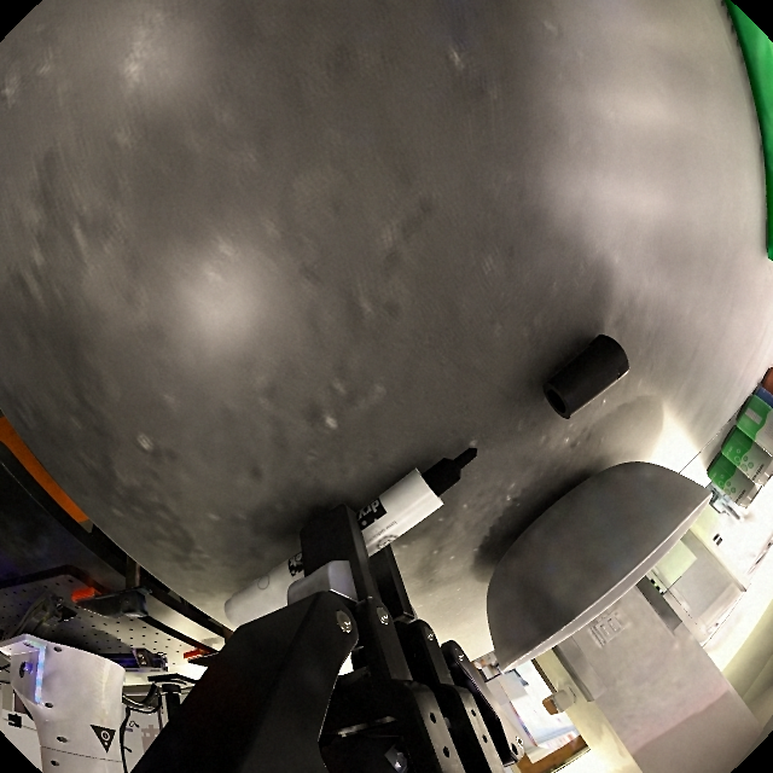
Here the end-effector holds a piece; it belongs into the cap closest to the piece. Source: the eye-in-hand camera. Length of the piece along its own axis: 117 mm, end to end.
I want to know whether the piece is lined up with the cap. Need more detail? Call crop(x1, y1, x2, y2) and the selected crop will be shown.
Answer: crop(410, 290, 630, 510)
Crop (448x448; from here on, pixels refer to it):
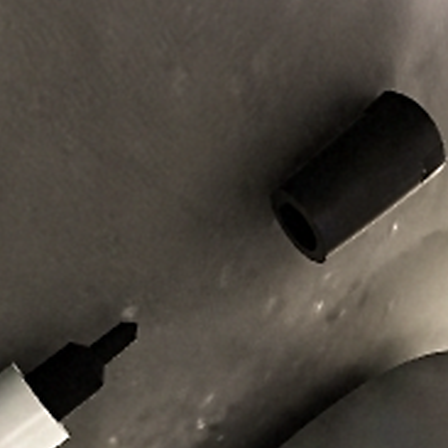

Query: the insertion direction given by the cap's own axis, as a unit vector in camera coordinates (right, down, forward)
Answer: [0.83, -0.55, -0.01]

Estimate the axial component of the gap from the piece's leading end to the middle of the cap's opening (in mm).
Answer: 34.2

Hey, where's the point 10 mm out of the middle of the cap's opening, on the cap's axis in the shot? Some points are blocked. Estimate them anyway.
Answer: x=256, y=258

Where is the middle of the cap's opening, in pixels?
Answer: x=297, y=226

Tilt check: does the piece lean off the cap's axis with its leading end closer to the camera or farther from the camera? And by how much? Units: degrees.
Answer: 1° farther

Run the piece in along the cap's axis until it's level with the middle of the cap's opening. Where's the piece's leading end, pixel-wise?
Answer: x=291, y=210

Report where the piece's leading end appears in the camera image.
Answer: x=138, y=323

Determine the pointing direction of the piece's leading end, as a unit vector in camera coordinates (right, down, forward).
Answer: [0.79, -0.61, 0.03]

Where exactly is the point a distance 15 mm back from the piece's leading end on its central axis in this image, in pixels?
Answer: x=69, y=378
